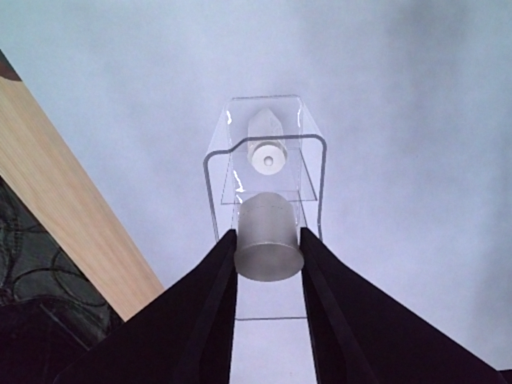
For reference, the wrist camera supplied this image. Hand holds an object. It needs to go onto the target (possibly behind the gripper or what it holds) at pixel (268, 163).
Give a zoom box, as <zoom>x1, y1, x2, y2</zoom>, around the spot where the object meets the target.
<zoom>160, 120, 330, 290</zoom>
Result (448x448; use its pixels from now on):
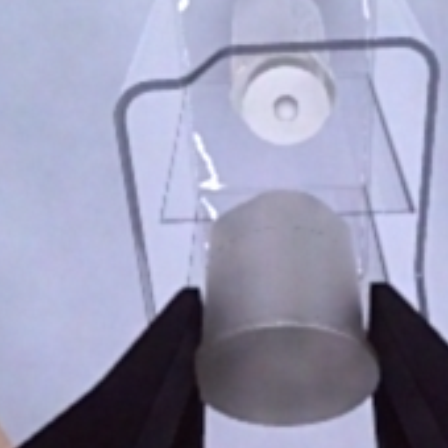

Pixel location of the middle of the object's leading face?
(280, 241)

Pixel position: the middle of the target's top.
(286, 114)

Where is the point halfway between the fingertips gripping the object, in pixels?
(285, 314)

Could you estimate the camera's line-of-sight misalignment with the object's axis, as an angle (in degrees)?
48 degrees

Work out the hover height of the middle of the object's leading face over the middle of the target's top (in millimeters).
47 mm

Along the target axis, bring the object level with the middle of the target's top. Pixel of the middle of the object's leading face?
(274, 115)

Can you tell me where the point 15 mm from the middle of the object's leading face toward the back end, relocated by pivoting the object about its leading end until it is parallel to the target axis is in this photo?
(283, 300)

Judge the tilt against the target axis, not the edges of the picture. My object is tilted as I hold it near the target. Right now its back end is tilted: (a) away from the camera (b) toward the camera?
a

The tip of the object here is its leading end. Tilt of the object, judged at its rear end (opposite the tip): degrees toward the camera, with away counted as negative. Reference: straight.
-12°

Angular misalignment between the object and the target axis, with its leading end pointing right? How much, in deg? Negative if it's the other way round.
1
